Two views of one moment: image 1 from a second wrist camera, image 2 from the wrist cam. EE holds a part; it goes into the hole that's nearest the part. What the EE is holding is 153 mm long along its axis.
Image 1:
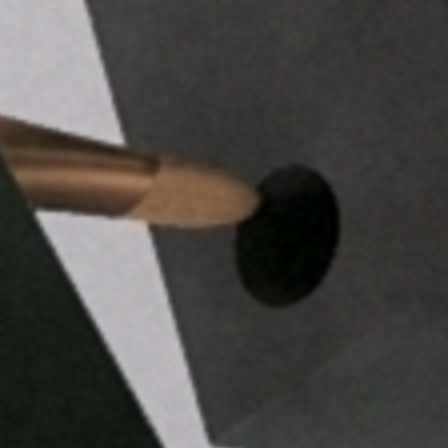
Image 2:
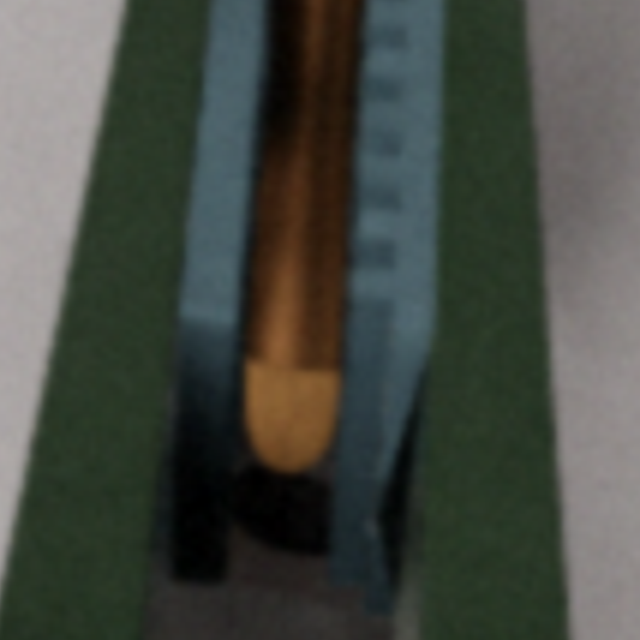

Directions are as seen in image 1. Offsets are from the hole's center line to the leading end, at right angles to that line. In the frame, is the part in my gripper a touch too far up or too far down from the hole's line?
up
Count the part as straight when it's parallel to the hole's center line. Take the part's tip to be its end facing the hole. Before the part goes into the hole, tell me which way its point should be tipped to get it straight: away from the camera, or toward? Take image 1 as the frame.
Away
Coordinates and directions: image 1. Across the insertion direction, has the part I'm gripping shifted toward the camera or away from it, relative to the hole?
It has shifted away from the camera.
